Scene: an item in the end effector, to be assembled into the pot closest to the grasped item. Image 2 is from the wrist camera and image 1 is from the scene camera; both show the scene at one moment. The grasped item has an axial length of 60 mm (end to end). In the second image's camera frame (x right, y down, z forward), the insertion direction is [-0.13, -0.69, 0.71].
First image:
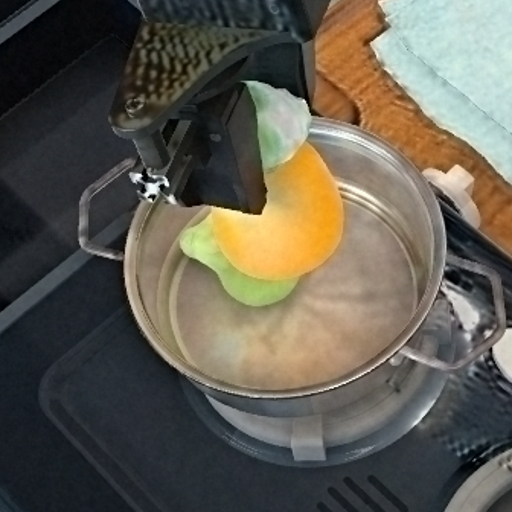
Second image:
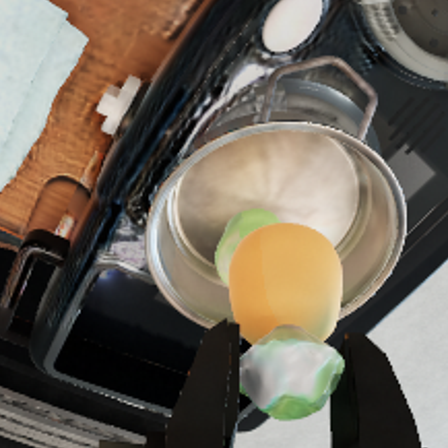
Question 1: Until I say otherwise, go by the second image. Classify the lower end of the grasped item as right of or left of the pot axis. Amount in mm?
right, 0.3 mm
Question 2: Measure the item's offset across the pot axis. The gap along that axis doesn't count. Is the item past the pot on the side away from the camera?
No
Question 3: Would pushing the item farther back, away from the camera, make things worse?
No
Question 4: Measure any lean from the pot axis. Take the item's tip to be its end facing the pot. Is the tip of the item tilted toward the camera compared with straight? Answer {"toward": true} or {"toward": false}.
{"toward": true}
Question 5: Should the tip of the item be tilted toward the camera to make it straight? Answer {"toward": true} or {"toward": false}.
{"toward": false}
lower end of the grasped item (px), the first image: [283, 234]
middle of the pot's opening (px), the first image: [283, 249]
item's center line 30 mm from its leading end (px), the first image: [265, 168]
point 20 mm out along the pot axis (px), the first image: [275, 215]
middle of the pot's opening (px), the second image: [280, 247]
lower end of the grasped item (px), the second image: [284, 260]
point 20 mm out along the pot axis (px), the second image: [289, 282]
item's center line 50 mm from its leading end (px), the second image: [288, 380]
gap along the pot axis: 9.4 mm
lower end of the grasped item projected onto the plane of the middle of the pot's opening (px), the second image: [280, 245]
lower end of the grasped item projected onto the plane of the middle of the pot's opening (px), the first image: [286, 250]
